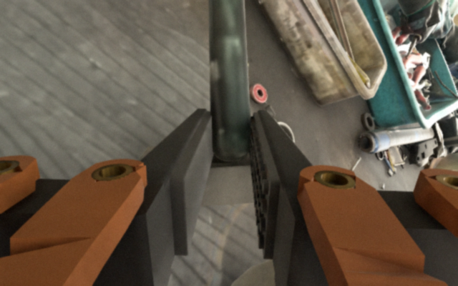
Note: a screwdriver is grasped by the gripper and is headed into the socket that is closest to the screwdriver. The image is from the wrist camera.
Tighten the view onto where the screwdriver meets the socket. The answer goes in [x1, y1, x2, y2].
[150, 30, 360, 240]
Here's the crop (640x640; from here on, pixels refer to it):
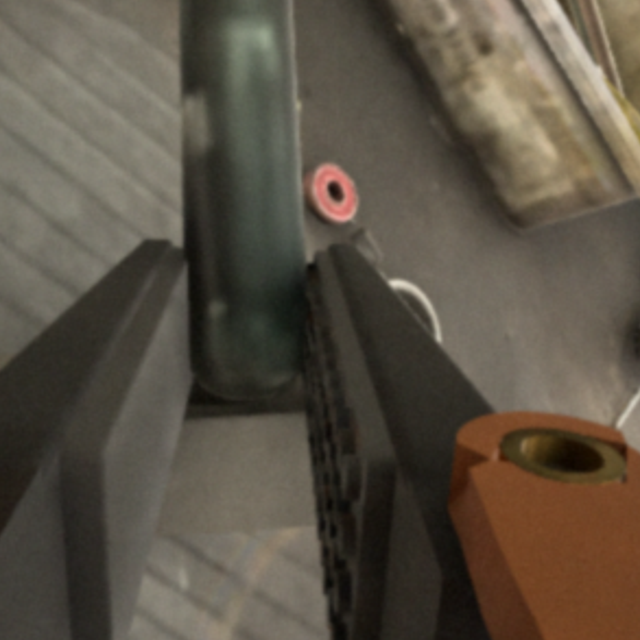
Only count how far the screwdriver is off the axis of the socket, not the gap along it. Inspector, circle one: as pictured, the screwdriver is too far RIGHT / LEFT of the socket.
Right
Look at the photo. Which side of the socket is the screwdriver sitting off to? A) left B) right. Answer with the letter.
B
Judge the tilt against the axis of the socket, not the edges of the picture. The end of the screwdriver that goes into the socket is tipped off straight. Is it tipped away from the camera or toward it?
away
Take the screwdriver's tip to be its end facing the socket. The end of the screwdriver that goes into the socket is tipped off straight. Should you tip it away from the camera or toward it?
toward
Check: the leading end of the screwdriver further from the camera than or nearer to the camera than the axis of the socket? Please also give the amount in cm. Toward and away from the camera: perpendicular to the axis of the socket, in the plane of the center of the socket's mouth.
nearer, 0.85 cm
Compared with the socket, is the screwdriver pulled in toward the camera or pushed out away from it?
Pulled in
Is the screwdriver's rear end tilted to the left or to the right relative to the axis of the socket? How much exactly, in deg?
left, 1°
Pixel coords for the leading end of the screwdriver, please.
x=250, y=395
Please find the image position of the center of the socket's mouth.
x=223, y=382
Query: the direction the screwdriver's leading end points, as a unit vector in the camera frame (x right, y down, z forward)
[0.06, 0.92, 0.38]
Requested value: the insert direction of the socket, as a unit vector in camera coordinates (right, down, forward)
[0.05, 0.94, 0.33]
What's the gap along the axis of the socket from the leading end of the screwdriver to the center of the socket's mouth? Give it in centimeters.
0.13 cm
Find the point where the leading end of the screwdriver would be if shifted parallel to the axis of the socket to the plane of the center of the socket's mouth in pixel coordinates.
x=250, y=403
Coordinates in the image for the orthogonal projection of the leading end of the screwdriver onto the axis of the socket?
x=222, y=375
